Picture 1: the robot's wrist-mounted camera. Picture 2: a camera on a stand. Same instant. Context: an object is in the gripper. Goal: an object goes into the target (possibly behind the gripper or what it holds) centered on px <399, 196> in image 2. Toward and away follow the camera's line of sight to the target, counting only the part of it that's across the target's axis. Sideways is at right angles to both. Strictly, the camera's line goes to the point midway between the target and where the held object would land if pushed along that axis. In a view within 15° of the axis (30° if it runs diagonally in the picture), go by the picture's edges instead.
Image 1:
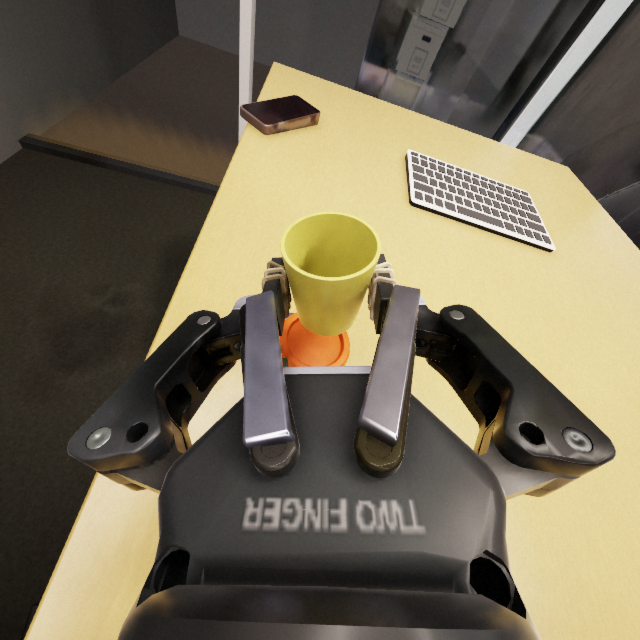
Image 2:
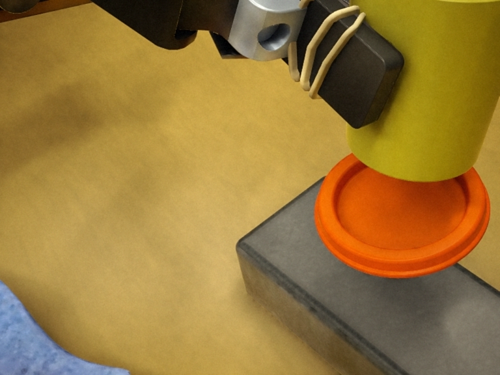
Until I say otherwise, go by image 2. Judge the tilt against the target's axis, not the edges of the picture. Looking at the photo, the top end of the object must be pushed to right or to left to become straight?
left
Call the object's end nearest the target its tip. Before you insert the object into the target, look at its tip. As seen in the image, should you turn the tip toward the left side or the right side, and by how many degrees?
The right side, 11 degrees
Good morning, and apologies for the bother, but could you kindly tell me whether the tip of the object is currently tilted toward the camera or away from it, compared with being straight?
Toward
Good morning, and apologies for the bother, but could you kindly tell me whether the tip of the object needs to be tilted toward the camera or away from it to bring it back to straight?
Away
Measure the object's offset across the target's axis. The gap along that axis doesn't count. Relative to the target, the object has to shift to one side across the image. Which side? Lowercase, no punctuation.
left
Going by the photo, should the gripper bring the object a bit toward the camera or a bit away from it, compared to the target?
A bit away from the camera, 4 mm.
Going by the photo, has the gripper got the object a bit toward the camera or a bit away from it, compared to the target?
A bit toward the camera, 4 mm.
